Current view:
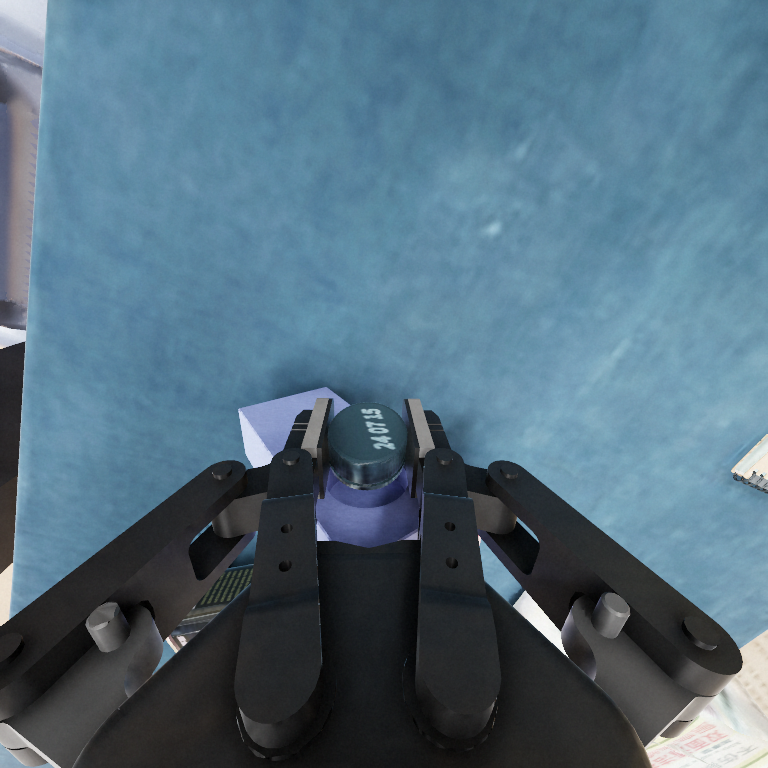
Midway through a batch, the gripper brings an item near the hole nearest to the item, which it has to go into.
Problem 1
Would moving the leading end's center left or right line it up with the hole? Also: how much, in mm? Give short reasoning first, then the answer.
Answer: Leading end at [367, 455], hole at [367, 478]
Gap along the axis ≈ 10.1 mm
Pushed straight in, it lands at [367, 475]
Its miss has a component of 0.4 px left
Scale that way ≈ 2.38 px/mm
Offset = 0.4 / 2.38 = 0.2 mm
Answer: 0.2 mm right

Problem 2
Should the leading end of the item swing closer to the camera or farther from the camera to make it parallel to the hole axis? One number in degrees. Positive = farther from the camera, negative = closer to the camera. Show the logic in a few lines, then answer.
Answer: Leading end at [367, 455]
10 mm back along its center line: [368, 441]
If it were straight, that would be at [367, 435]
The difference has a component of 5.1 px closer to the camera
At about 1.41 px/mm, that's 5.1 / 1.41 = 3.6 mm
Its back end leans asin(3.6 / 10) = 21° that way, so its leading end points farther from the camera
Answer: -21

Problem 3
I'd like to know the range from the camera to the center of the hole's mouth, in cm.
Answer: 14.7 cm

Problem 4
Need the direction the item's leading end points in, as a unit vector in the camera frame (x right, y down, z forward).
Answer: [-0.06, 0.70, 0.71]
